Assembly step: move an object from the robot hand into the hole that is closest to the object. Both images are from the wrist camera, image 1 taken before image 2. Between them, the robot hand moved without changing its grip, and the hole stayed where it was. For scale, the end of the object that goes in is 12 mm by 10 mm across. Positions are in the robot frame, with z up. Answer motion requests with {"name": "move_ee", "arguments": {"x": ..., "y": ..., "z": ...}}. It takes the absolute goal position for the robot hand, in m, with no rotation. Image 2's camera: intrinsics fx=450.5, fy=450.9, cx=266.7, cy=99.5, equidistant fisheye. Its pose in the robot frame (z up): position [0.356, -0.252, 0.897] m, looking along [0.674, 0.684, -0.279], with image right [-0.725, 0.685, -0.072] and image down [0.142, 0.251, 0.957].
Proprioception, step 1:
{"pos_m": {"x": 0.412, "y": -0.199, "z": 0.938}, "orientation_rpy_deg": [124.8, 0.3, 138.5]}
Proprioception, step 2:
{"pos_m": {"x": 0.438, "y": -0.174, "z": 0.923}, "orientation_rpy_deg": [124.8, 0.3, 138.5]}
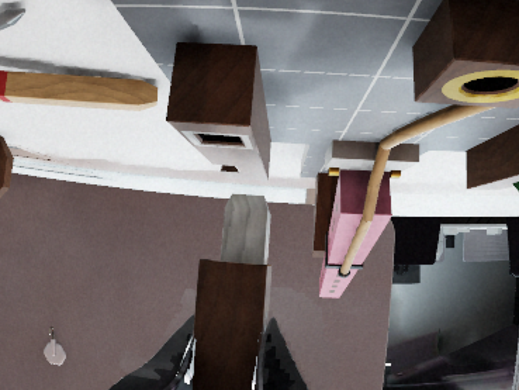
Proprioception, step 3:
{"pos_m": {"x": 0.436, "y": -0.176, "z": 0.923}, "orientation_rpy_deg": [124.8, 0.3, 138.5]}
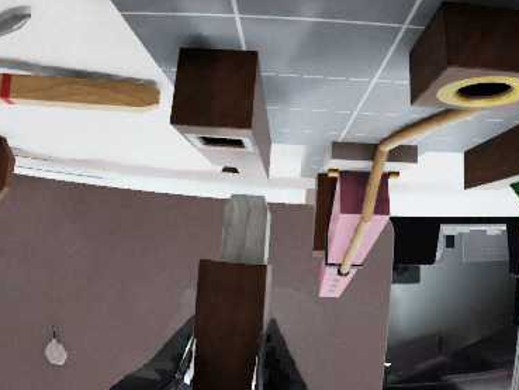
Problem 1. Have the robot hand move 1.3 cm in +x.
{"name": "move_ee", "arguments": {"x": 0.449, "y": -0.176, "z": 0.923}}
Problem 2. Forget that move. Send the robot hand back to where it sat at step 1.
{"name": "move_ee", "arguments": {"x": 0.412, "y": -0.199, "z": 0.938}}
